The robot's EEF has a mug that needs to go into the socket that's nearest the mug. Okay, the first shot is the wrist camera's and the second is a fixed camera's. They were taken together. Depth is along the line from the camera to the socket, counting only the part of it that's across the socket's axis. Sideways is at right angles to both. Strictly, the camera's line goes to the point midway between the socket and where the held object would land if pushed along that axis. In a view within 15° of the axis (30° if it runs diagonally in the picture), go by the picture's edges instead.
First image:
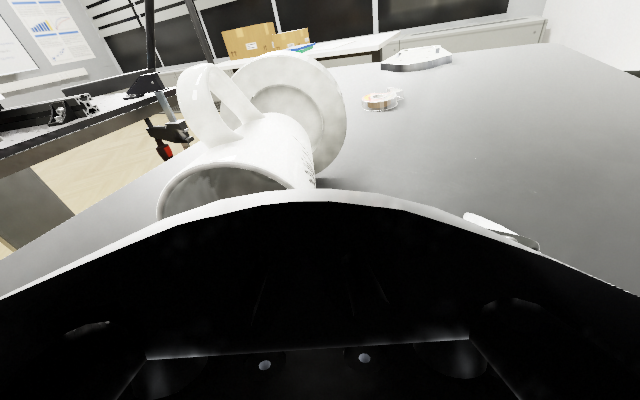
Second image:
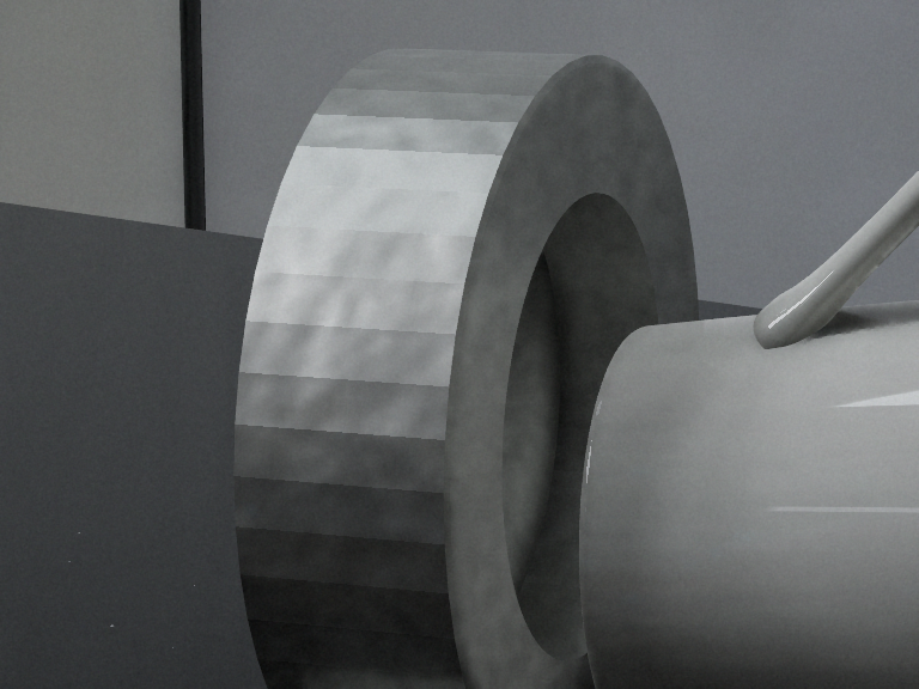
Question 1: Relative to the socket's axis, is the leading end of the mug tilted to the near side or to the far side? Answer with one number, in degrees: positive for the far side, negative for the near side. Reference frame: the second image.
-1.1

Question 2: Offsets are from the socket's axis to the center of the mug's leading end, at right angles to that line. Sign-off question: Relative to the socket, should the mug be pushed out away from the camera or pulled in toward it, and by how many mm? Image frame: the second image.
Out away from the camera, 6.1 mm

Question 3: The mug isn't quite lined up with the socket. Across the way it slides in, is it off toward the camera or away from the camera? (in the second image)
toward

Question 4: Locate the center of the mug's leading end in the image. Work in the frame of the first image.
[275, 149]

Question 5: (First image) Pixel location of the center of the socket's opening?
[283, 127]

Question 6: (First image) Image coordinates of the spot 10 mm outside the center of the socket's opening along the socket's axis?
[282, 130]

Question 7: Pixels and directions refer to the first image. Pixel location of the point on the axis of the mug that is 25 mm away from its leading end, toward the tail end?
[271, 159]

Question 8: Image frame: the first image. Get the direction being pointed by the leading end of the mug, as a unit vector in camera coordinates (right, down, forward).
[0.00, -0.53, 0.85]

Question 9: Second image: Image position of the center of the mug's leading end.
[643, 539]

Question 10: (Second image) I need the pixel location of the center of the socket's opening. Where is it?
[586, 426]

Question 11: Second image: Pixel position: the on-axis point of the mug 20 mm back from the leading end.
[764, 541]

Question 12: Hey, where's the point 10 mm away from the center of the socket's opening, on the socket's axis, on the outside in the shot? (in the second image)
[644, 431]

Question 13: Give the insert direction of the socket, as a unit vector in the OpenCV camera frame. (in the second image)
[-0.93, -0.06, 0.37]

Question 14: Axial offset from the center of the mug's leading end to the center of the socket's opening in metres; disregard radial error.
0.0134 m

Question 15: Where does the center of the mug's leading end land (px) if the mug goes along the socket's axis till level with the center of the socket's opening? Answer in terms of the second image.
[565, 533]

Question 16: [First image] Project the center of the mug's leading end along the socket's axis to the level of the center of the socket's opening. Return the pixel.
[277, 143]
